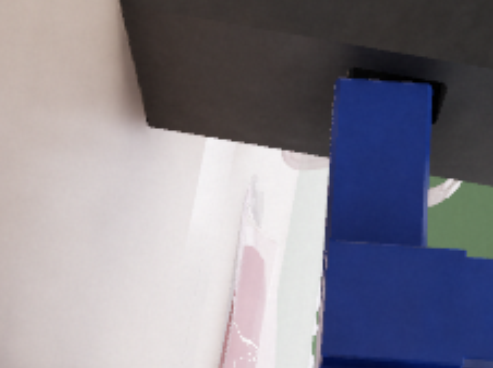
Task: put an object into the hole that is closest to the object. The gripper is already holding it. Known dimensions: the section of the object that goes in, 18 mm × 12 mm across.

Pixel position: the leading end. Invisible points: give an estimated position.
(380, 98)
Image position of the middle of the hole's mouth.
(393, 97)
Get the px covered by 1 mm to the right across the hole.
5.1
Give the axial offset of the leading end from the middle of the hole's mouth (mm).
3.5
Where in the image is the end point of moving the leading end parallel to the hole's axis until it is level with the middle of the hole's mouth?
(383, 82)
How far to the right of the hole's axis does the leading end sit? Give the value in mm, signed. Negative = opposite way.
-2.3
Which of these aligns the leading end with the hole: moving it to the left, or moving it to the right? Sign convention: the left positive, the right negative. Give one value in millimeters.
-2.3
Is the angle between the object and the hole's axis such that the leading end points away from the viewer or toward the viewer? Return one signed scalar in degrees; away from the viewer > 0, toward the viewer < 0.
1
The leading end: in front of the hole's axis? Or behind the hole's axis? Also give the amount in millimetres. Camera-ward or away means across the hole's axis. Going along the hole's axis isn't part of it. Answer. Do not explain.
3.9 mm in front
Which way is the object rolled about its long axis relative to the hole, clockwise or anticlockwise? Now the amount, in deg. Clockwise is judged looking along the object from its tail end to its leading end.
2 deg anticlockwise
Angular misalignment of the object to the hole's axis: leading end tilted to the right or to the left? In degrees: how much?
6 deg left
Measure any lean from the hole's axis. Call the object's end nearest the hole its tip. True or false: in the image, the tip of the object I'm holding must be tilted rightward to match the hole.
True
